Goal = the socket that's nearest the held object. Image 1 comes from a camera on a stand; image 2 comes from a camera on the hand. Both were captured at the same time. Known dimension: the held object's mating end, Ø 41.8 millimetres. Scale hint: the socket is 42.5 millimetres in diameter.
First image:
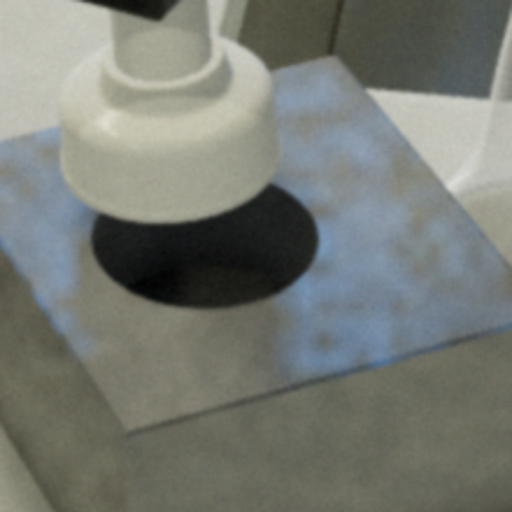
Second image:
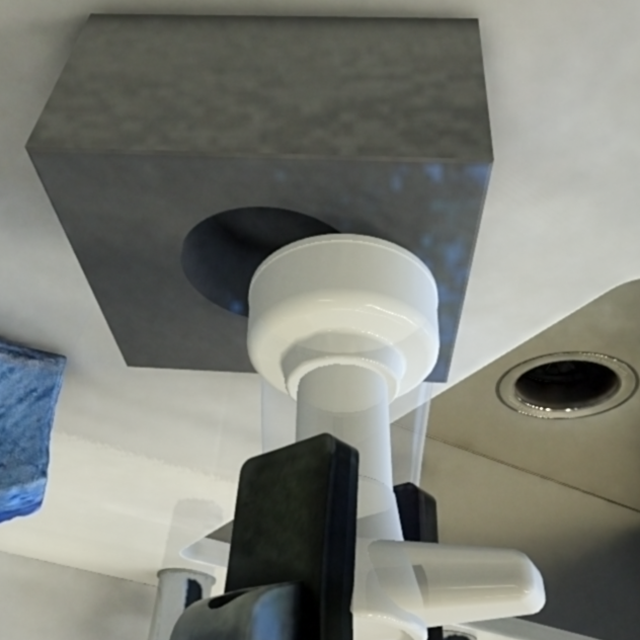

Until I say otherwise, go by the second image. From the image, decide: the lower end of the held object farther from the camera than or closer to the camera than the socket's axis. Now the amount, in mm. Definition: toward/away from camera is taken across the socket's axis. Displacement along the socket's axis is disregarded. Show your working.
The second image: leading end at (342, 298), socket at (271, 270)
The first image: leading end at (171, 158), socket at (205, 238)
Let g be the gap along the axis, d the offset away from the second image's camera, and s the offset to the right in the second image
s ≈ 16.8 mm
In the second image it looks 4.0 mm out along the axis: 0.79 g + 0.61 d - 0.04 s = 4.0
In the first image it looks -6.3 mm across the axis (right is positive): 0.95 d - 0.3 s = -6.3
Solving: g = 6.9 mm, d = -1.3 mm
Answer: Closer, 1.3 mm

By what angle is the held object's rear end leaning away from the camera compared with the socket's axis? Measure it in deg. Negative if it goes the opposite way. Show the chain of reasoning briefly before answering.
Leading end at (342, 298)
30 mm back along its center line: (341, 417)
If it were straight, that would be at (334, 421)
The difference has a component of 4.2 px closer to the camera
At about 2.35 px/mm, that's 4.2 / 2.35 = 1.8 mm
Its rear end leans asin(1.8 / 30) = 3° that way, so its leading end points farther from the camera
Answer: -3

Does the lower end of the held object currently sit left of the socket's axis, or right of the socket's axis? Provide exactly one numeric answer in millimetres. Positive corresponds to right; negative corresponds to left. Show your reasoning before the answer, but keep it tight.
Leading end at (342, 298), socket at (271, 270)
Gap along the axis ≈ 6.9 mm
Pushed straight in, it lands at (344, 274)
Its miss has a component of 72.7 px right
Scale that way ≈ 4.34 px/mm
Offset = 72.7 / 4.34 = 16.8 mm
Answer: 16.8

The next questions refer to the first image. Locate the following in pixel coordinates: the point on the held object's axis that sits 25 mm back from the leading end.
(161, 48)

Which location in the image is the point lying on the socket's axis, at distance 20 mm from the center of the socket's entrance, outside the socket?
(205, 151)

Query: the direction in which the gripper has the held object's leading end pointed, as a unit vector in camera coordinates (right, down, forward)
[0.07, 0.79, 0.61]

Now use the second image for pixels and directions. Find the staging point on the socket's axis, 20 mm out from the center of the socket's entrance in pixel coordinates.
(260, 343)

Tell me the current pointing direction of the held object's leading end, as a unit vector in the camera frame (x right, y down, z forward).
[0.03, -0.74, 0.67]

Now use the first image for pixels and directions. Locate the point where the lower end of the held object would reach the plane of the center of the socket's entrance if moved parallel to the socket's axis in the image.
(171, 188)

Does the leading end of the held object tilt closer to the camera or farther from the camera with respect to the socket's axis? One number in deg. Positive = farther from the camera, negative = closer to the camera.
-1

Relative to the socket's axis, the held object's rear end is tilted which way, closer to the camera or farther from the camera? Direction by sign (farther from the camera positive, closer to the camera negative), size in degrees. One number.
1
